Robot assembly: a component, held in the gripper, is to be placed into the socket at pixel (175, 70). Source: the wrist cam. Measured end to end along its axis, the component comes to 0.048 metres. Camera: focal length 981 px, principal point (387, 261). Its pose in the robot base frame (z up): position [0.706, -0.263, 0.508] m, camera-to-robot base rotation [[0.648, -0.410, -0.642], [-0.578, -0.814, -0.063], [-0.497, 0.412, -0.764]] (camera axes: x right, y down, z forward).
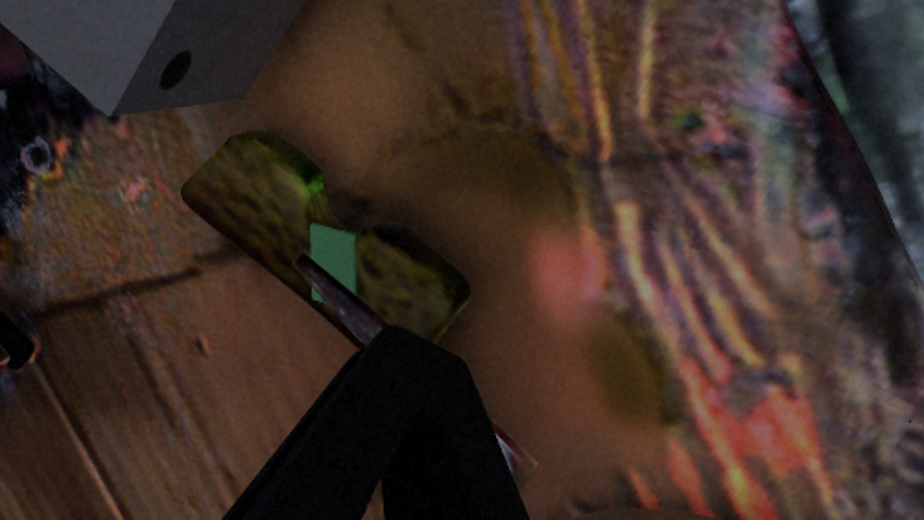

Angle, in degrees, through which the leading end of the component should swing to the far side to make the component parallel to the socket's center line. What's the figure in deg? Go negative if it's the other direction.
11
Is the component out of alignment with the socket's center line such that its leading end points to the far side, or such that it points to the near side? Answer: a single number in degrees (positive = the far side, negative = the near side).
-11
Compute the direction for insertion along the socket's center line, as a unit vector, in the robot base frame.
[-0.32, 0.95, 0.00]
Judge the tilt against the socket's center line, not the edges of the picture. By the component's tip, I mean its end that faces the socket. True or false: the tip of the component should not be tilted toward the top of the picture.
True
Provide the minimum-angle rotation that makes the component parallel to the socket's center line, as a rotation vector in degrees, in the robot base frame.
[-6, -2, 10]
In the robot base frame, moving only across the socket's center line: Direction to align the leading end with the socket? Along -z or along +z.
-z
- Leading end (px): (297, 257)
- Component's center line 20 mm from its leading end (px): (392, 349)
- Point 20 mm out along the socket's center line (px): (270, 151)
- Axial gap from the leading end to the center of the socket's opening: 34.0 mm
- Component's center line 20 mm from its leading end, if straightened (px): (397, 344)
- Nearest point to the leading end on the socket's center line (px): (338, 209)
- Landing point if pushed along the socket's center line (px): (134, 117)
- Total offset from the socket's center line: 9.6 mm
